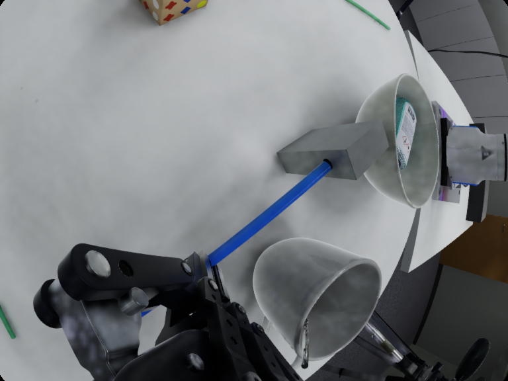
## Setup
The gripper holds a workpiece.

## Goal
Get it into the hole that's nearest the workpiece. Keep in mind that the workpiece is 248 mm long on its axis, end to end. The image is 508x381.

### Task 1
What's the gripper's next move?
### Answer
Swing the workpiece's rear end 10.1° toward the camera, pivoting on its leading end. Move the workpiece 1.8 mm away from the camera. Then slide it straight in.
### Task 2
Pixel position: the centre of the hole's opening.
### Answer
(327, 164)
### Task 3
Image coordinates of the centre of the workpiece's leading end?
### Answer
(327, 165)
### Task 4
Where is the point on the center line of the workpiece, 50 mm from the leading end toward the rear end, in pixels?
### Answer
(273, 210)
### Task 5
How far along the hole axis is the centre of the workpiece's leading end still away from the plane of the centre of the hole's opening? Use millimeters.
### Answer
2.4 mm
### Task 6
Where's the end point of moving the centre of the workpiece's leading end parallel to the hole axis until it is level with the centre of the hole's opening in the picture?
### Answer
(329, 164)
